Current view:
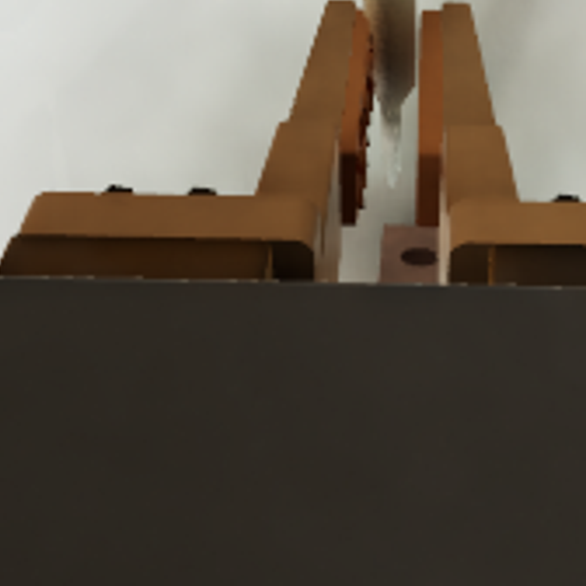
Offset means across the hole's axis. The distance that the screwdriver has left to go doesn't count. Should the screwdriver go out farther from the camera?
Yes

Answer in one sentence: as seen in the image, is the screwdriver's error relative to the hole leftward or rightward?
Its error is leftward.

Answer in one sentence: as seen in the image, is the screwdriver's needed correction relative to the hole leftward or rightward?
Its needed correction is rightward.

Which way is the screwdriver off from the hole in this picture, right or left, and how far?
Left, 4.7 mm

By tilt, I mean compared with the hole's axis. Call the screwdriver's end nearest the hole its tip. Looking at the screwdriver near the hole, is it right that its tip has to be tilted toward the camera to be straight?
No

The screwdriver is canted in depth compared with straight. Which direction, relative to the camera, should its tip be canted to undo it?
Away from the camera

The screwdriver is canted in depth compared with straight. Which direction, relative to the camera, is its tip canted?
Toward the camera
